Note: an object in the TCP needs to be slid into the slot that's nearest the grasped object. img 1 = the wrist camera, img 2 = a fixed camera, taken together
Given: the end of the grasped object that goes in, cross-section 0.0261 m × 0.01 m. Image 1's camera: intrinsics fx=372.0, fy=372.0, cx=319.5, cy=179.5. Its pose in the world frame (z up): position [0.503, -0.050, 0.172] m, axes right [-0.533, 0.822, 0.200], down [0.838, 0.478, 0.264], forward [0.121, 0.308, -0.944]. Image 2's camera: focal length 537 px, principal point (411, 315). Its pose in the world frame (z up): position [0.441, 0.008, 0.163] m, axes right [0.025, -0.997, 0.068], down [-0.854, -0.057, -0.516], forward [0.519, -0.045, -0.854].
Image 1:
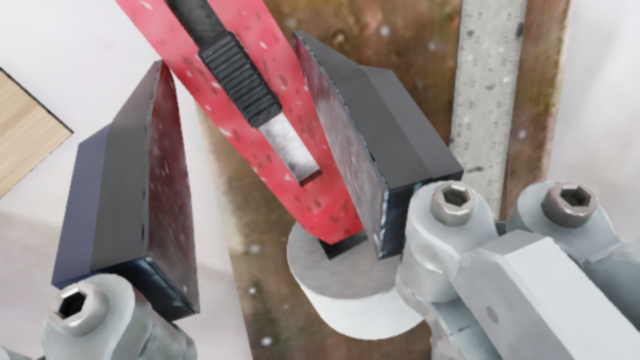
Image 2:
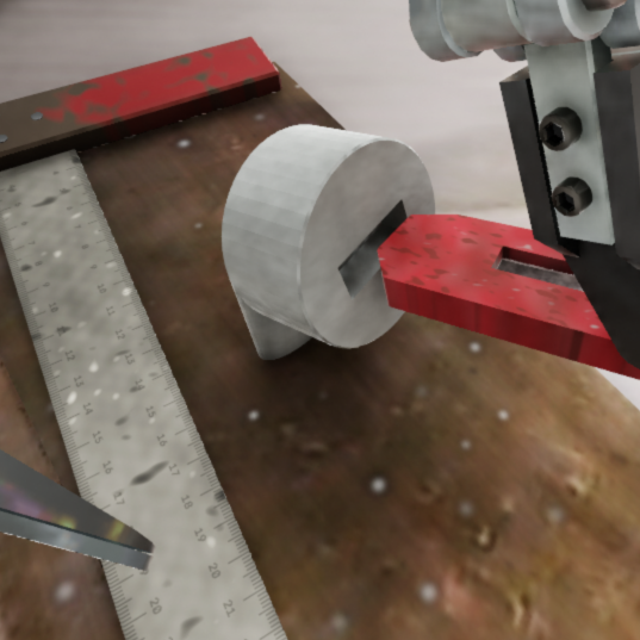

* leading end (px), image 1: (354, 224)
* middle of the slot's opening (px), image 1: (356, 231)
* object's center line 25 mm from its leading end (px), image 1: (320, 175)
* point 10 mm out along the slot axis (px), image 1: (349, 213)
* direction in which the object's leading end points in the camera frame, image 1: [0.48, 0.70, 0.53]
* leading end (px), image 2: (388, 252)
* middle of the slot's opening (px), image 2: (377, 248)
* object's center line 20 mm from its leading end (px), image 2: (461, 271)
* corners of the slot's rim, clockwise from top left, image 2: (401, 198), (411, 232), (352, 300), (337, 268)
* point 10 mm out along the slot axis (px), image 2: (408, 258)
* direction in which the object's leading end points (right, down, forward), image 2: [-0.90, -0.27, 0.35]
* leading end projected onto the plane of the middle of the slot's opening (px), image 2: (377, 248)
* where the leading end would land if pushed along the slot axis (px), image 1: (357, 231)

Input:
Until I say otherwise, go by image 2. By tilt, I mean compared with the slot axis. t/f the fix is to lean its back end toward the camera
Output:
true

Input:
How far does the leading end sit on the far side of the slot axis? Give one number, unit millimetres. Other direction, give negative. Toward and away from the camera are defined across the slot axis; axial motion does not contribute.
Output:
-0.1

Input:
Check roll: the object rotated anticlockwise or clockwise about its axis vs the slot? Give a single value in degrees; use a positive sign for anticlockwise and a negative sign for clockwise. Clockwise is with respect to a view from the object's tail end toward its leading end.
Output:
-4

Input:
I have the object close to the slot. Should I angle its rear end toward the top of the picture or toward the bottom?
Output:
Bottom
